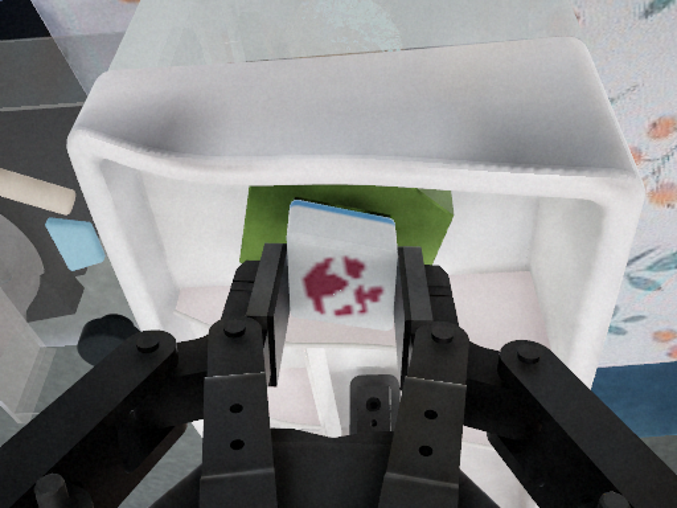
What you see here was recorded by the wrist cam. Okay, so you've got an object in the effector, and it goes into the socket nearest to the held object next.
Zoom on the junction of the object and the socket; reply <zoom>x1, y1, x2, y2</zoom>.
<zoom>240, 110, 470, 340</zoom>
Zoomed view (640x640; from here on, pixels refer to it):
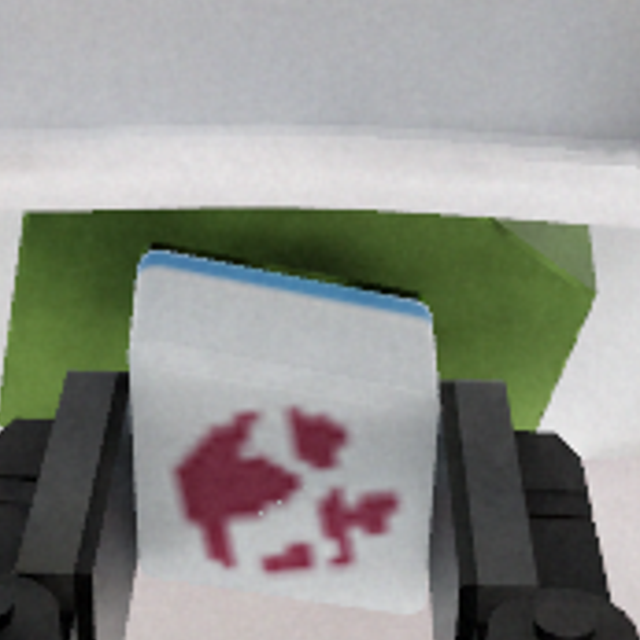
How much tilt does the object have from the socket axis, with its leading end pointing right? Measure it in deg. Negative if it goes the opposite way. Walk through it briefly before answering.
Leading end at [284, 380]
10 mm back along its center line: [284, 438]
If it were straight, that would be at [282, 449]
The difference has a component of 2.2 px right
At about 9.58 px/mm, that's 2.2 / 9.58 = 0.2 mm
Its rear end leans asin(0.2 / 10) = 1° that way, so its leading end points left
=> -1
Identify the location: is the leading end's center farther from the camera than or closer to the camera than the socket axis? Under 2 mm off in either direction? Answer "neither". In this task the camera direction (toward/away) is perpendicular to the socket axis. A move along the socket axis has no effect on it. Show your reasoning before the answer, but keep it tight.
Leading end at [284, 380], socket at [283, 365]
Gap along the axis ≈ 12.0 mm
Pushed straight in, it lands at [287, 303]
Its miss has a component of 61.8 px closer to the camera
Scale that way ≈ 6.16 px/mm
Offset = 61.8 / 6.16 = 10.0 mm
=> Closer
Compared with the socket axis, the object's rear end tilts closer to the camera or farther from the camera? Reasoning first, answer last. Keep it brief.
Leading end at [284, 380]
10 mm back along its center line: [284, 438]
If it were straight, that would be at [282, 449]
The difference has a component of 9.9 px closer to the camera
At about 6.35 px/mm, that's 9.9 / 6.35 = 1.6 mm
Its rear end leans asin(1.6 / 10) = 9° that way, so its leading end points farther from the camera
=> Closer
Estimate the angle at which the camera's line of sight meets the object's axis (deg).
37 deg
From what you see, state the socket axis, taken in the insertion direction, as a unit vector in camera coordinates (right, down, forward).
[0.03, -0.73, 0.68]
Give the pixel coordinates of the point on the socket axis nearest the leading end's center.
[280, 442]
